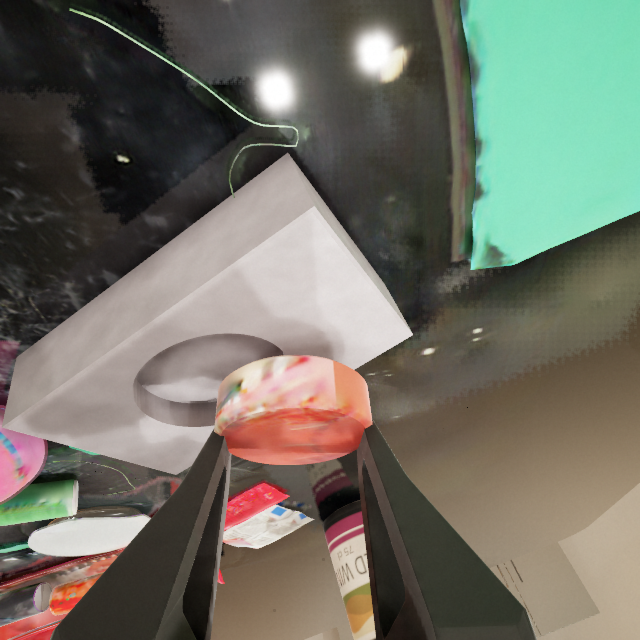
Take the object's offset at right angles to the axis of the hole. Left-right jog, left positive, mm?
26 mm
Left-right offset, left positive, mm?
-26 mm
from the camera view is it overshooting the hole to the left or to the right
to the right
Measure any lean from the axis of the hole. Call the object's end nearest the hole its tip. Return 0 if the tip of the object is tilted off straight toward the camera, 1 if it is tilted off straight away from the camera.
0
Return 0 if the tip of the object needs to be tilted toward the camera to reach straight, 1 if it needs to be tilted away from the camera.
1
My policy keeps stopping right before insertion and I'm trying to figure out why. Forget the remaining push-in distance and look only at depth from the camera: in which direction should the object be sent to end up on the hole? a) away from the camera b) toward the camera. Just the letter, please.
b
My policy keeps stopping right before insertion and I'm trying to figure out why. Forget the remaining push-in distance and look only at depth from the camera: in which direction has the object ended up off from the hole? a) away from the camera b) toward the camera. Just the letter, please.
a
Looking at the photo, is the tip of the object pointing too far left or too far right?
It's pointing too far right.
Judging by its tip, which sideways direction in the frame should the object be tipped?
Left
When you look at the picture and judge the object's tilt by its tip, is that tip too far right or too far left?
The tip is too far right.
